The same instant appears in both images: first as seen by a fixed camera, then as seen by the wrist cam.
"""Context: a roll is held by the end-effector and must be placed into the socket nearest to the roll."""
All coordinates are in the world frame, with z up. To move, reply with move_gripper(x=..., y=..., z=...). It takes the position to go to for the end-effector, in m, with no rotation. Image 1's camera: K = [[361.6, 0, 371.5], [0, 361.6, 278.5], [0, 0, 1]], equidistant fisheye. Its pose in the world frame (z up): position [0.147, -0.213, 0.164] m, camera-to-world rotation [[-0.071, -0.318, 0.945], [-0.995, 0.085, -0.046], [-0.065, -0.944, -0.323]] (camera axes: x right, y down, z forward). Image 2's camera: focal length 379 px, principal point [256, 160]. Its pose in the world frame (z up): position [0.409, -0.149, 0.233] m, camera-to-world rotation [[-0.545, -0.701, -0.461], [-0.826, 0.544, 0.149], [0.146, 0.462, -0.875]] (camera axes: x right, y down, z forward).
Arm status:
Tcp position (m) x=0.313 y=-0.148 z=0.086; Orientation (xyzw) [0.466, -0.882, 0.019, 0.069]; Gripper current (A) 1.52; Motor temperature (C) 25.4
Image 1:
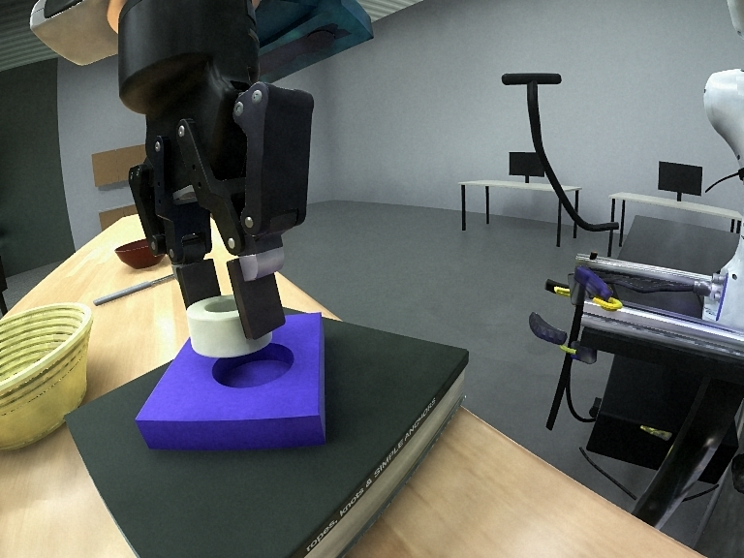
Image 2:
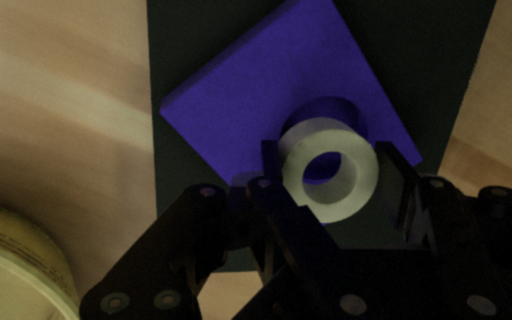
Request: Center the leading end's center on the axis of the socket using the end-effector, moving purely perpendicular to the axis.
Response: move_gripper(x=0.313, y=-0.157, z=0.086)
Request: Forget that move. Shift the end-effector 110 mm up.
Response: move_gripper(x=0.313, y=-0.148, z=0.196)
